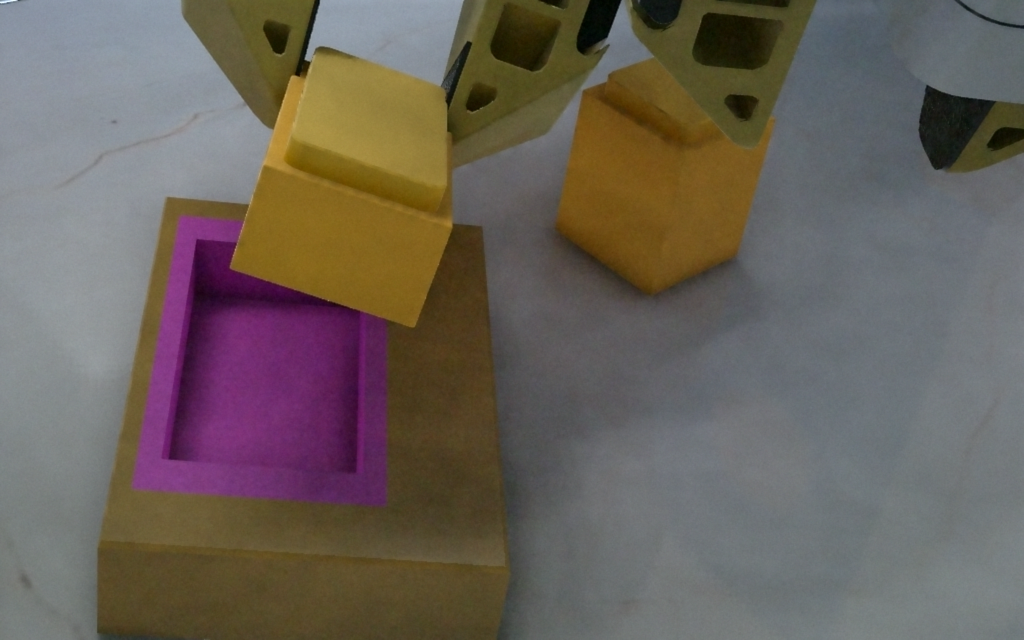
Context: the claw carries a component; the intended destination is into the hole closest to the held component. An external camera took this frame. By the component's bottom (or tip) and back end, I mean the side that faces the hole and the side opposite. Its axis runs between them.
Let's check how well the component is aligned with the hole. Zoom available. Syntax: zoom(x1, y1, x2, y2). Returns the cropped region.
zoom(10, 10, 610, 610)
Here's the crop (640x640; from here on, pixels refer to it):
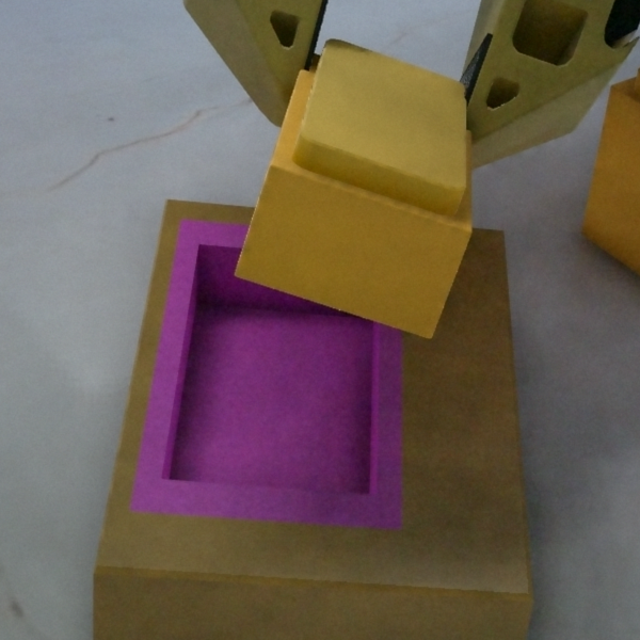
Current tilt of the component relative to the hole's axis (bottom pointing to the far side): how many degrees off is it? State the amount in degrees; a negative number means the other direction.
-12
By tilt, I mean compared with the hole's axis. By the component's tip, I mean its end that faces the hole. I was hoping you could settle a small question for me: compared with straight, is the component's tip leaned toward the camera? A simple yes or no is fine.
Yes
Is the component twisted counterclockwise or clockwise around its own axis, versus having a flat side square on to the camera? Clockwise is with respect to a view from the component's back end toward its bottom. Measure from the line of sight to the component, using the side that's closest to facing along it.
counterclockwise
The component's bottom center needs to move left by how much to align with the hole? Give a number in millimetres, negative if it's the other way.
9.2
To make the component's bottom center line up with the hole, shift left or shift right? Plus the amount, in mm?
left, 9.2 mm
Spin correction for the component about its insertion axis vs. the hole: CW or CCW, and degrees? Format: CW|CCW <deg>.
CCW 5
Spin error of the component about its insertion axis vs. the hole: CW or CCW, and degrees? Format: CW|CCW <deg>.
CW 5
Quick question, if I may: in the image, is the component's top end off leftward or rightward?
It is off 12° rightward.
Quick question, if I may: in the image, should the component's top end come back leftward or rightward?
It should come back 12° leftward.
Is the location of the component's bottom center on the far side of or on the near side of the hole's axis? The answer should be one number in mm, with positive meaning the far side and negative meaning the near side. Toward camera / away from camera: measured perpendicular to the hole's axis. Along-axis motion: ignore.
2.8
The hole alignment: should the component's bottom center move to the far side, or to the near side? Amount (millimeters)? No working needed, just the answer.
near side, 2.8 mm
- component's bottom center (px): (346, 233)
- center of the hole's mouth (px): (280, 359)
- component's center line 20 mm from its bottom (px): (383, 127)
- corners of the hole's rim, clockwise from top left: (198, 244), (380, 260), (376, 494), (161, 479)
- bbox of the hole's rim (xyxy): [161, 244, 380, 494]
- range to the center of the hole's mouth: 31.8 cm
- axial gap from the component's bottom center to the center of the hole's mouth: 26.3 mm
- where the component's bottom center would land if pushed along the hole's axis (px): (333, 354)
